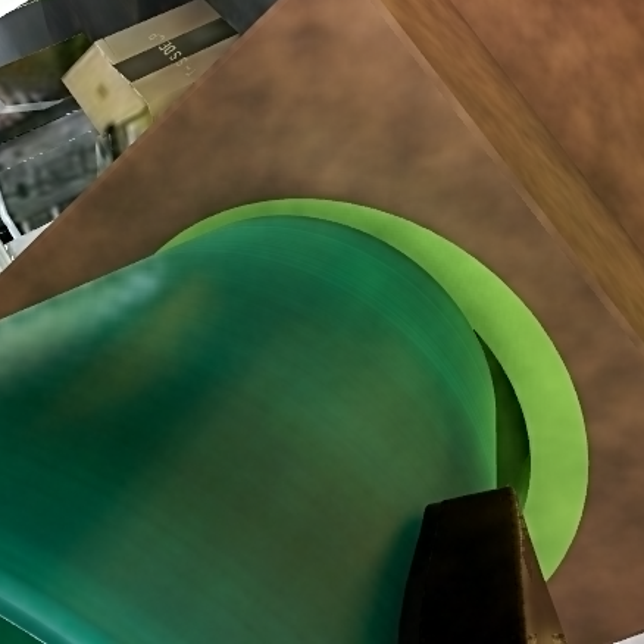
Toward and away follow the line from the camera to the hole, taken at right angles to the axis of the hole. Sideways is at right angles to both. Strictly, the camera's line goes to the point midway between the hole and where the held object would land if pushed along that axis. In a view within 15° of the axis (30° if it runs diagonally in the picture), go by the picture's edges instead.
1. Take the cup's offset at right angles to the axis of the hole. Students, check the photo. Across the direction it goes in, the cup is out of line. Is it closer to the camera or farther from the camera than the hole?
Closer
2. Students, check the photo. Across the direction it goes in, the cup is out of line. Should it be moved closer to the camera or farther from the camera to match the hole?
Farther
